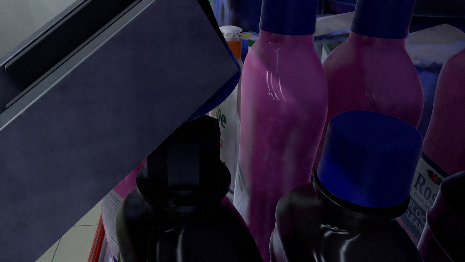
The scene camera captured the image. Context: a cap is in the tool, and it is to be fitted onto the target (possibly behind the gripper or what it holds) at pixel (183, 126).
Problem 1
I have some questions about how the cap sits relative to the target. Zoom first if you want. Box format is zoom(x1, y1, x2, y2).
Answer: zoom(120, 20, 280, 180)
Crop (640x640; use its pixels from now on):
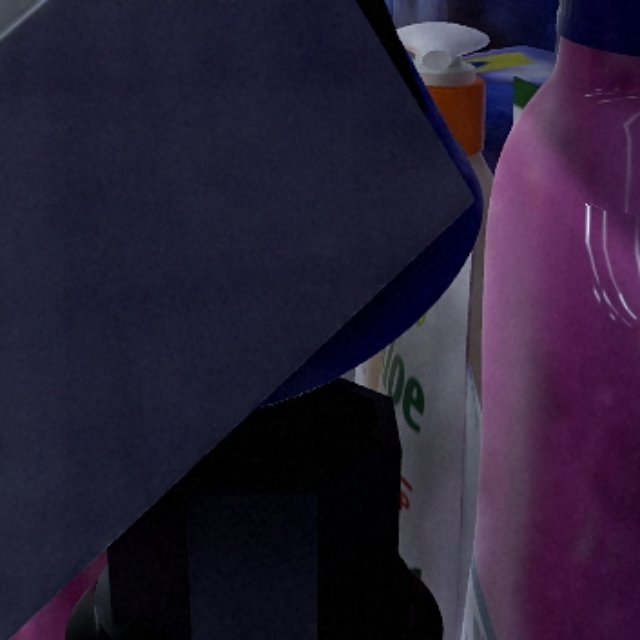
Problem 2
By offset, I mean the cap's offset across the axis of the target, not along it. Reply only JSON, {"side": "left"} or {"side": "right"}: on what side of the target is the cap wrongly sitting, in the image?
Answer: {"side": "right"}
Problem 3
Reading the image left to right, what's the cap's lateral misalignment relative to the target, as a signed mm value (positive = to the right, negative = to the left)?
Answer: +3.6 mm
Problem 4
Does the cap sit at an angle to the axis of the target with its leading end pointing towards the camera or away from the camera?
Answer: Away
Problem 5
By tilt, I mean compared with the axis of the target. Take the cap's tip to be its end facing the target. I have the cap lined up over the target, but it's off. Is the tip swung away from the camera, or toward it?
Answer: Away from the camera.
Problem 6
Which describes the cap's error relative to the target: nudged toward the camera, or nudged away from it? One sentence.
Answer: It's nudged away from the camera.
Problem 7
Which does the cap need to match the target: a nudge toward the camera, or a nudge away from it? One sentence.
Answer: It needs a nudge toward the camera.
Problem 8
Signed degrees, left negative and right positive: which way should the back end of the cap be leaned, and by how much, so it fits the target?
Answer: +27.9°
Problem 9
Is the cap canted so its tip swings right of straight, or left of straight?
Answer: Right
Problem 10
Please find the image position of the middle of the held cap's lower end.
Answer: [303, 271]
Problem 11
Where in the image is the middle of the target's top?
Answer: [255, 424]
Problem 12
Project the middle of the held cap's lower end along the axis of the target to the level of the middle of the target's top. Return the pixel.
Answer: [303, 414]
